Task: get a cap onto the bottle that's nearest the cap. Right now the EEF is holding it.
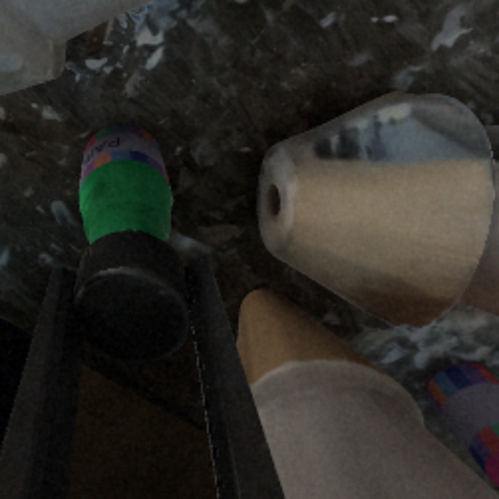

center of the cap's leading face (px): [132, 275]
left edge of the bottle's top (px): [87, 265]
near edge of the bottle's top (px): [127, 229]
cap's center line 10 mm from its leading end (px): [131, 299]
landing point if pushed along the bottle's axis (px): [131, 269]
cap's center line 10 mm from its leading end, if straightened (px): [134, 299]

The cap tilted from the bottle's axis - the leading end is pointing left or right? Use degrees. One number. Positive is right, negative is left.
5.2

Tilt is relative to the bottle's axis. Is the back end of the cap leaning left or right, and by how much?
Left, 5.2°
